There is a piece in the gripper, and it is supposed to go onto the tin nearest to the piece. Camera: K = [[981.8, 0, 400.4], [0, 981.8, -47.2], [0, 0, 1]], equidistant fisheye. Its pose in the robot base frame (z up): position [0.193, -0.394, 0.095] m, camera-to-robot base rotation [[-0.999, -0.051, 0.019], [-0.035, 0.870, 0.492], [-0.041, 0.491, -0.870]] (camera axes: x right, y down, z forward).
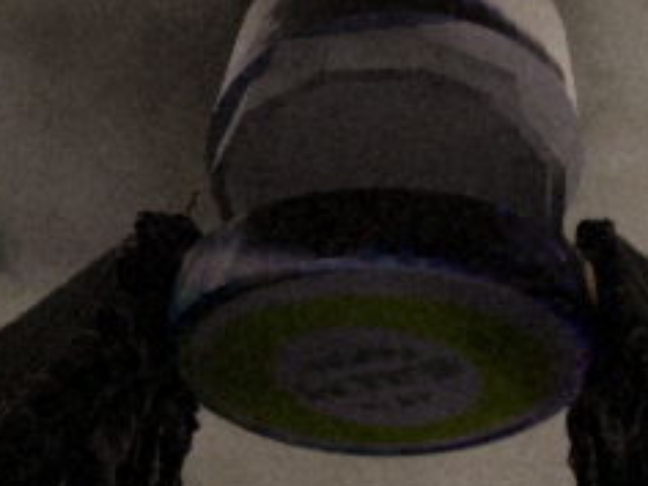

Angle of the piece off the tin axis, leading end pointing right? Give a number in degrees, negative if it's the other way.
-1

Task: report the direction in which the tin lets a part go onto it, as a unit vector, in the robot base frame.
[0.00, 0.00, -1.00]

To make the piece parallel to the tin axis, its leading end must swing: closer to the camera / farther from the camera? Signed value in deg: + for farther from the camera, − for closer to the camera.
9

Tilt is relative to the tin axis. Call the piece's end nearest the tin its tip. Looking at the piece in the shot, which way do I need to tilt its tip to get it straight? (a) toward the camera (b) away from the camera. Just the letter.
b

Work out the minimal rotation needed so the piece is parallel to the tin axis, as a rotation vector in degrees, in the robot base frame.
[9, 1, 0]

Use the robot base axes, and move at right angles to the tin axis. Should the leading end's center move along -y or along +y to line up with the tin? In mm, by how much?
-y, 5.8 mm

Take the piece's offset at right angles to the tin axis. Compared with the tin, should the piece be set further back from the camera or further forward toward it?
Further forward

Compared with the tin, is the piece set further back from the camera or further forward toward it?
Further back

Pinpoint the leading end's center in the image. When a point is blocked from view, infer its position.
(381, 315)

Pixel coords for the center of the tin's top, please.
(388, 210)

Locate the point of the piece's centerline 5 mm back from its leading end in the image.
(379, 360)

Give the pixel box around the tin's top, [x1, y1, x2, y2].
[215, 68, 567, 320]

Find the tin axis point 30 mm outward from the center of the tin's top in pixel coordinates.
(369, 474)

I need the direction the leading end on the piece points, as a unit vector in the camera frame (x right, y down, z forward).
[0.02, -0.62, 0.79]

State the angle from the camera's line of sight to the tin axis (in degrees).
45°

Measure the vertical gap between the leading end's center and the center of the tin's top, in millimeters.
8.7 mm

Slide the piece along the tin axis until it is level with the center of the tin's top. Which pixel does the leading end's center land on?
(386, 250)

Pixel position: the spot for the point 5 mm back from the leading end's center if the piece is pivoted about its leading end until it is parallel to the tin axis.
(378, 356)

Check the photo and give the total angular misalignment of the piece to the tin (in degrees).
9°
